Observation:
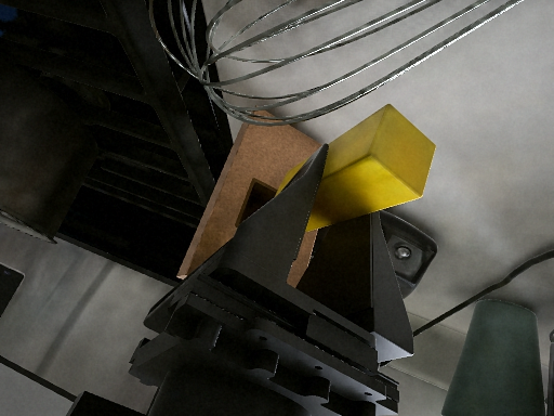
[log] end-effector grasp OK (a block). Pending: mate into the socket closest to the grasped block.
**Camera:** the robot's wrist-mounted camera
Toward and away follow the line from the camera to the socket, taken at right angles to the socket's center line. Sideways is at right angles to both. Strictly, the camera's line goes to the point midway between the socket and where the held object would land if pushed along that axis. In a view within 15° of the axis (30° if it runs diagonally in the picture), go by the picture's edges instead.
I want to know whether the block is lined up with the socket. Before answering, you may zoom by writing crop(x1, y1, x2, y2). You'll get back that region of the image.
crop(180, 90, 410, 320)
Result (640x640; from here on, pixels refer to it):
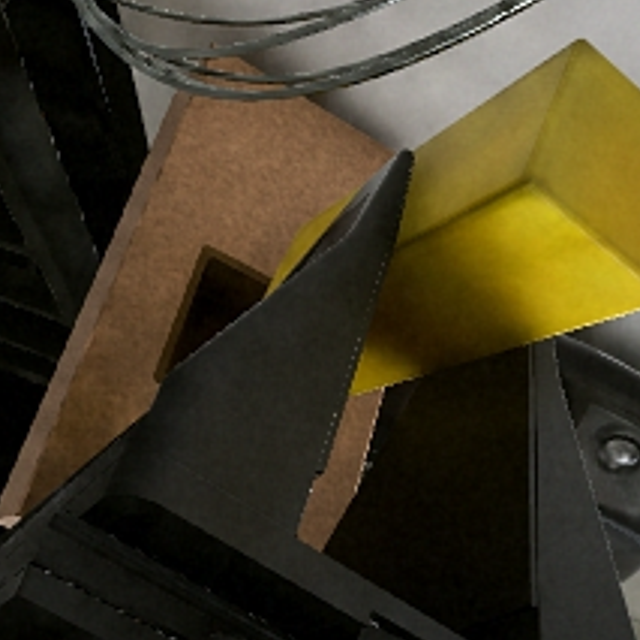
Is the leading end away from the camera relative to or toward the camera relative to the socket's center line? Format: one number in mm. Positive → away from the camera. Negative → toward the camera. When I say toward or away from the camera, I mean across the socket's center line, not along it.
9
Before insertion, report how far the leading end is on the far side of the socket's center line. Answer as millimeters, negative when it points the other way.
9
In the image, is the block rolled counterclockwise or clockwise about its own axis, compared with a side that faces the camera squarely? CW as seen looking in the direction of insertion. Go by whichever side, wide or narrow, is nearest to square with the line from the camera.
counterclockwise
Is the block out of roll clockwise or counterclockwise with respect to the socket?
clockwise
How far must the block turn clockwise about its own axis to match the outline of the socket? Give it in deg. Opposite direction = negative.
-8
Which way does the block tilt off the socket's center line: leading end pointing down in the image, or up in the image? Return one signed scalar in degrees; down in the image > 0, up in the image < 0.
-1
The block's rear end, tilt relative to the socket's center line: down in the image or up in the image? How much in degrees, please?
down, 1°
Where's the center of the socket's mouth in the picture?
[248, 343]
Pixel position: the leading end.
[325, 311]
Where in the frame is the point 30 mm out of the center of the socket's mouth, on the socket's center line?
[310, 310]
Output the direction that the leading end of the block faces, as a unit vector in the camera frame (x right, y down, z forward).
[-0.45, 0.22, 0.87]
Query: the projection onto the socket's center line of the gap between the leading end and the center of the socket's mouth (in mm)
20 mm
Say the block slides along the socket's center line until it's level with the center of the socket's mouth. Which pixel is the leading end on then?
[282, 332]
